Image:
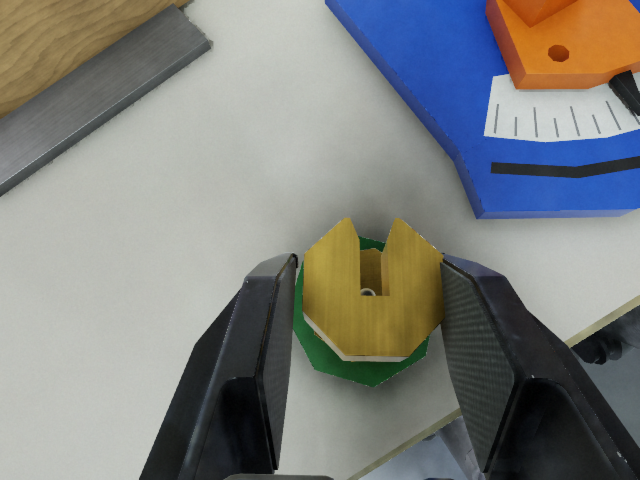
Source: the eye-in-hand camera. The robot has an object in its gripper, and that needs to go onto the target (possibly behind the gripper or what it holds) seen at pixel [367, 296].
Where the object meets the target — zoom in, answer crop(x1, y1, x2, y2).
crop(290, 180, 500, 390)
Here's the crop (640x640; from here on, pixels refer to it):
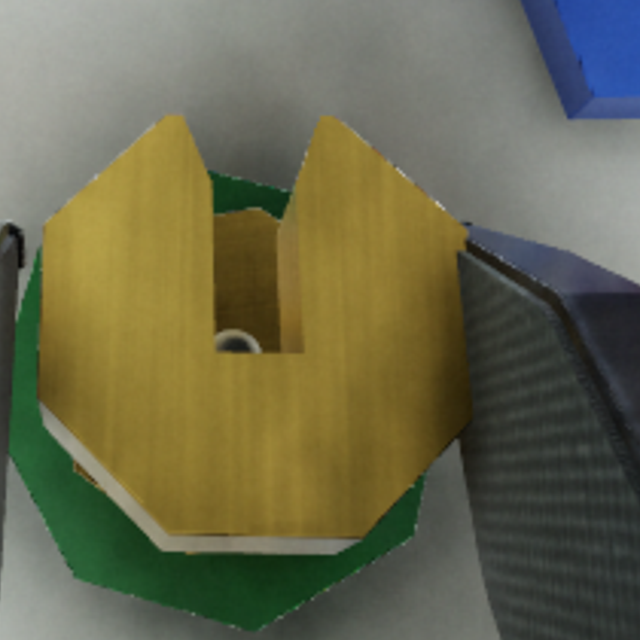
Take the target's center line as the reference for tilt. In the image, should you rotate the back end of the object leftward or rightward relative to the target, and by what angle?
Leftward, 2°
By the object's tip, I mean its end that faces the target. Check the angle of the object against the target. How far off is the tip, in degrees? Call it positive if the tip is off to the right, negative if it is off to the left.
-2°
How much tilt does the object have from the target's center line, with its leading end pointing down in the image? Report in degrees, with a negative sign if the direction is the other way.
+7
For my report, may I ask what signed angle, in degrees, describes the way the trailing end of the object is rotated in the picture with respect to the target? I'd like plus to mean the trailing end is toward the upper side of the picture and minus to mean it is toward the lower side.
+7°
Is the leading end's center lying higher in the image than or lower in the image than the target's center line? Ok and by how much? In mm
0.1 mm lower
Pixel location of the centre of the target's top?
x=235, y=354
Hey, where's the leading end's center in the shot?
x=242, y=350
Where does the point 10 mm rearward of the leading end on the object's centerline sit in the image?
x=254, y=320
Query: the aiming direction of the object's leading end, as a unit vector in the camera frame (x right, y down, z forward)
[0.02, 0.38, 0.92]
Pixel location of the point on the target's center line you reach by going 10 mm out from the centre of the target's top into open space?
x=242, y=339
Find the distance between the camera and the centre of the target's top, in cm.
11.4 cm
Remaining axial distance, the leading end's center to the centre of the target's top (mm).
Unclear from nearly end-on: about 0 to 7 mm. A side view would help.
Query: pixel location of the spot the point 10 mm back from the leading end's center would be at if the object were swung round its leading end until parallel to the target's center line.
x=250, y=334
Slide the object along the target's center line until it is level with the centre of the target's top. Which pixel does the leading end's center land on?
x=239, y=354
